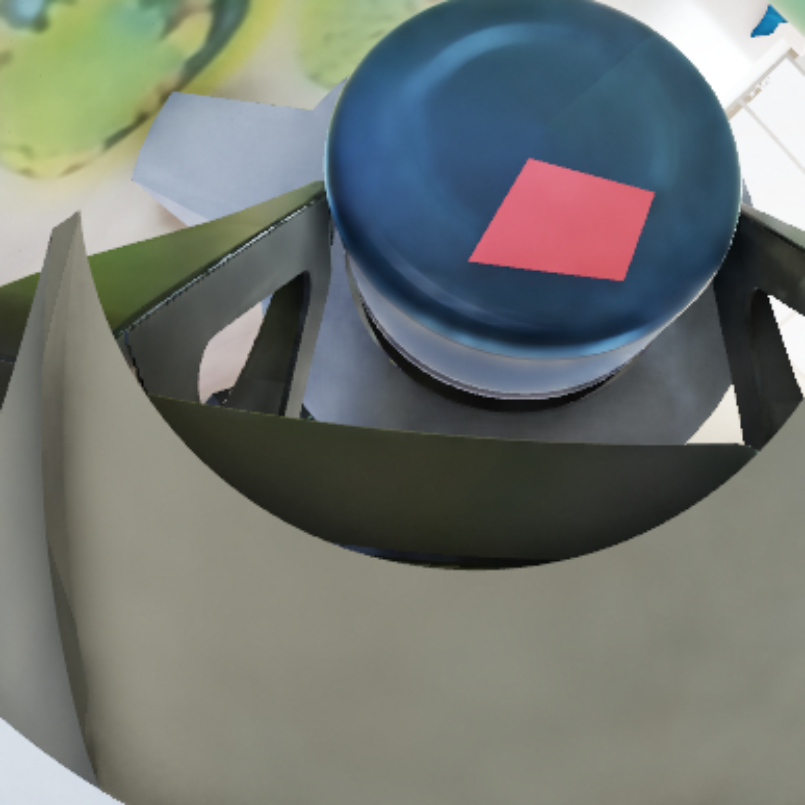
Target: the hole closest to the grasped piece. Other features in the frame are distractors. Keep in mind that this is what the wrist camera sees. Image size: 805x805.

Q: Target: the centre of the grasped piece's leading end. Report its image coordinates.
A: (518, 234)
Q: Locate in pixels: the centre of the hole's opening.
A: (514, 239)
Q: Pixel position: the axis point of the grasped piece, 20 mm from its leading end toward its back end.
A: (529, 188)
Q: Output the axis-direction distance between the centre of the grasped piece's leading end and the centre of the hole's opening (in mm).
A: 6.2
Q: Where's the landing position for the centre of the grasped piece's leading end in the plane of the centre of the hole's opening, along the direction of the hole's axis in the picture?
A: (516, 242)
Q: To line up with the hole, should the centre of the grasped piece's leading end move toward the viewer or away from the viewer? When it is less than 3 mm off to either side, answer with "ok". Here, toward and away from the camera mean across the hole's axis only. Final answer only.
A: ok
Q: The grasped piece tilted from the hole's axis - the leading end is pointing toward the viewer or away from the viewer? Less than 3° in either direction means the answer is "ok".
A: toward
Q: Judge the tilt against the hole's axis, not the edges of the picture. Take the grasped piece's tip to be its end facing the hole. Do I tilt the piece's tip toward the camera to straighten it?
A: No.
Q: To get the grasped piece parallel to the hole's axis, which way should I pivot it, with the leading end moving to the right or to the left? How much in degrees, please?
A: 1° right
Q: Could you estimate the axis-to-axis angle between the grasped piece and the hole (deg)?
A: 9
